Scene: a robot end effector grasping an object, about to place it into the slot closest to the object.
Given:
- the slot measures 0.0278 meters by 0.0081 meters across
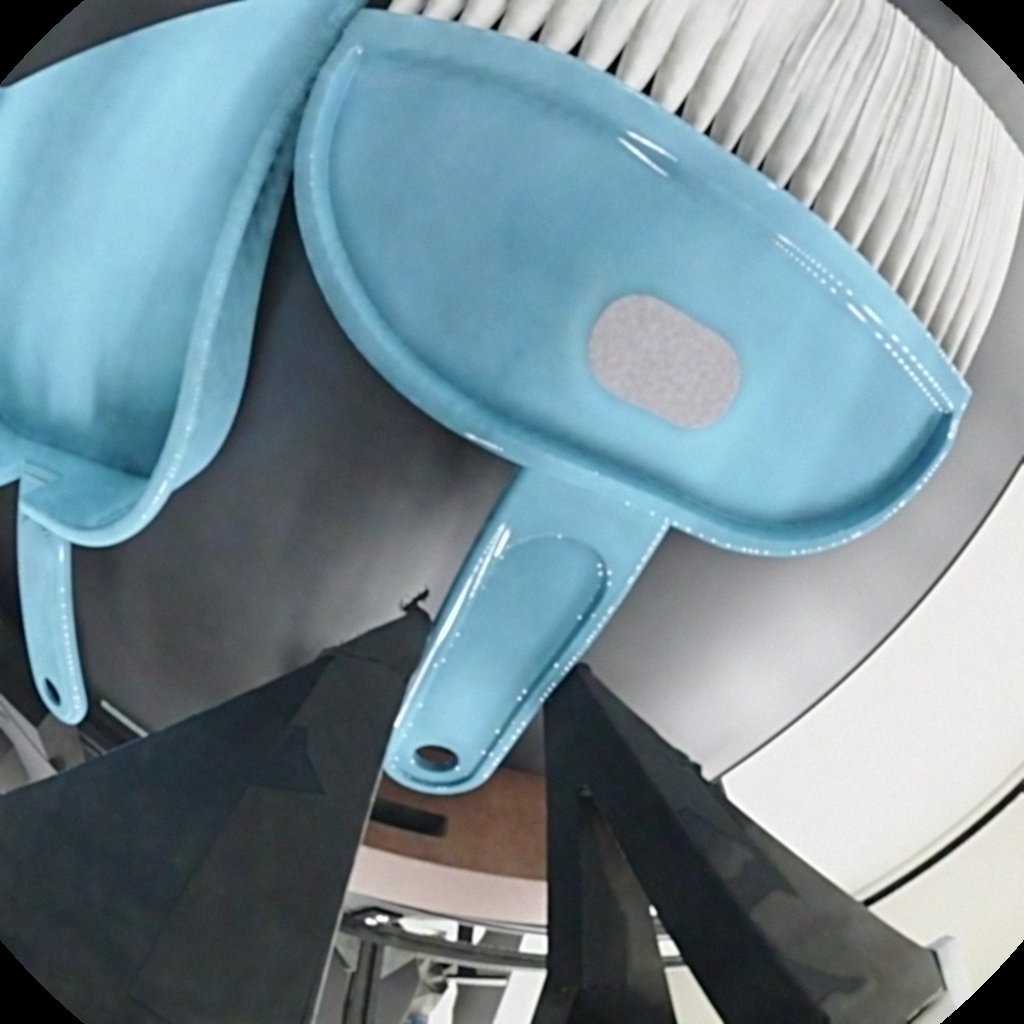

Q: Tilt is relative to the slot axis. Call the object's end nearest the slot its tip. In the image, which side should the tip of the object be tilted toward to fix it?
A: Right

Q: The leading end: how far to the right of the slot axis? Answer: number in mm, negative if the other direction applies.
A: +0.1
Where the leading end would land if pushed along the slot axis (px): (398, 816)
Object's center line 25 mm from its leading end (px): (453, 727)
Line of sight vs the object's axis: 35°
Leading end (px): (417, 780)

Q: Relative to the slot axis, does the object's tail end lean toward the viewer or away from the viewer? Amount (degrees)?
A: 3° away

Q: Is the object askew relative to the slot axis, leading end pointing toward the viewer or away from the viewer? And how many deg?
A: 3° toward
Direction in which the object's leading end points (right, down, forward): [-0.44, 0.83, 0.35]
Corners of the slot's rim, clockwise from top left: (354, 790), (445, 815), (442, 838), (348, 813)
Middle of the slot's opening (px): (398, 815)

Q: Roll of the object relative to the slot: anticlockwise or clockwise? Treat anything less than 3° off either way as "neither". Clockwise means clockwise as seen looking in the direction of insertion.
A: neither
